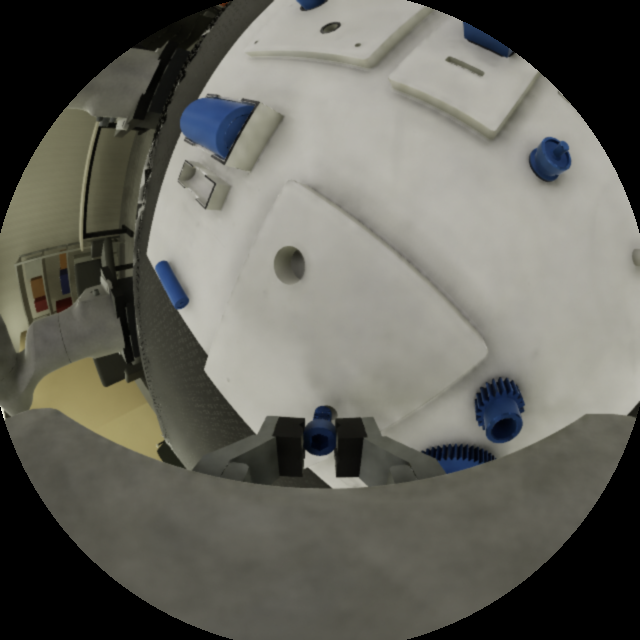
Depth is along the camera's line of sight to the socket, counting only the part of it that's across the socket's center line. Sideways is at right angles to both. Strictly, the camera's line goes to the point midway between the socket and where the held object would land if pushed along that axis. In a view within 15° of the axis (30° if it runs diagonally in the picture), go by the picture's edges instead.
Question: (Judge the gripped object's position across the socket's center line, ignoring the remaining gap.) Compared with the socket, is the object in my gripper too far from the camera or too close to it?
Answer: It's too close to the camera.
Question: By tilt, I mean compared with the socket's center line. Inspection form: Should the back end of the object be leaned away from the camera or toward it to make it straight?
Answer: The back end should be leaned 28.1° away from the camera.
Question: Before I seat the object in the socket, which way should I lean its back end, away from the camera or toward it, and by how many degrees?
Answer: Away from the camera, by 28.1 degrees.
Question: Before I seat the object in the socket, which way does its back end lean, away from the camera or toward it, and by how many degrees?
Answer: Toward the camera, by 28.1 degrees.
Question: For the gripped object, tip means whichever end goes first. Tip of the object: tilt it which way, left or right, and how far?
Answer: 12.5° to the right
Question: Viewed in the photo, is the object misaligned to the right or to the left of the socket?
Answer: Left
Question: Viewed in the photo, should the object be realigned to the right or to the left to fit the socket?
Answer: Right
